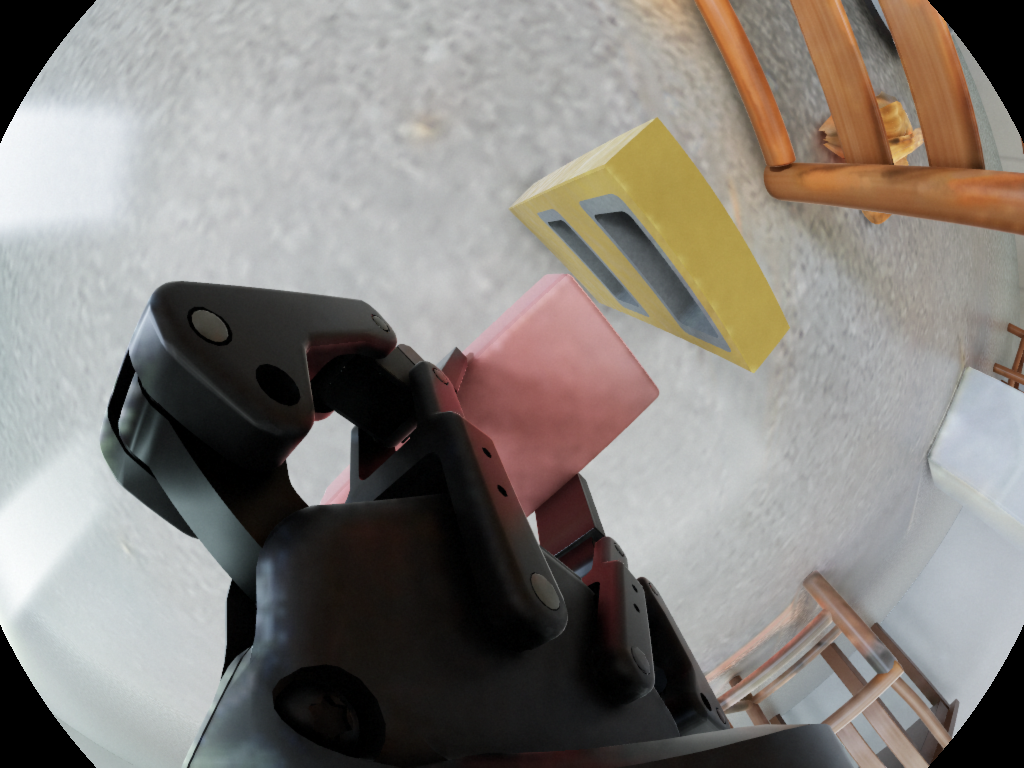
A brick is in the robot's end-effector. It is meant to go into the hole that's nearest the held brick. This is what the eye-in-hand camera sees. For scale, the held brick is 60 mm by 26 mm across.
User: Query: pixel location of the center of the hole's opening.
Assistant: (658, 275)
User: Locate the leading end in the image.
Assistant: (607, 331)
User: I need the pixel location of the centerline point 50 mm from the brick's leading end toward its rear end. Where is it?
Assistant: (510, 422)
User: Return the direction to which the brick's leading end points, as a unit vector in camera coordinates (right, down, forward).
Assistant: [0.73, -0.68, -0.05]
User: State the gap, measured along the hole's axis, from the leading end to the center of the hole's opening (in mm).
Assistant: 30.6 mm
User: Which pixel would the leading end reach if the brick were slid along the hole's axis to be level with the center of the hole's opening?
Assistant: (659, 275)
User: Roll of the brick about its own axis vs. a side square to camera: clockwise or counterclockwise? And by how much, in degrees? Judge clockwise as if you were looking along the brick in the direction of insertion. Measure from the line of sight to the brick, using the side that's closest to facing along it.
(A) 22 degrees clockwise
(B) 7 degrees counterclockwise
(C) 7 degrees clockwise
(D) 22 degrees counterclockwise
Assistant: A
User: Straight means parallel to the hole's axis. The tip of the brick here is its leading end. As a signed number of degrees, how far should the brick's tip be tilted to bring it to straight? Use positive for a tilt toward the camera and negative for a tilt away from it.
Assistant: +5°
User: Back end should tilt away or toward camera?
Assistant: away
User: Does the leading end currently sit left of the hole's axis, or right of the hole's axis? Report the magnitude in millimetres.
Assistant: Right, 0.3 mm
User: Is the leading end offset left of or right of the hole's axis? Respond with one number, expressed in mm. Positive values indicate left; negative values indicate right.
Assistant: -0.3
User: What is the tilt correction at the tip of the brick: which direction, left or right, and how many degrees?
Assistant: Left, 3°
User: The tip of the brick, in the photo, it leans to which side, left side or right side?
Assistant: right
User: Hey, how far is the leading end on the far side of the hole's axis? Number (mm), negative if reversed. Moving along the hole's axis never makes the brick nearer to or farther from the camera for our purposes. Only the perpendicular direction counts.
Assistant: -0.7
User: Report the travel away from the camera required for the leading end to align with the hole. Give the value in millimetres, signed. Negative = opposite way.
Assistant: 0.7
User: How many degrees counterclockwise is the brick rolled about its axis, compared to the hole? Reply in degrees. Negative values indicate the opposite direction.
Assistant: 3
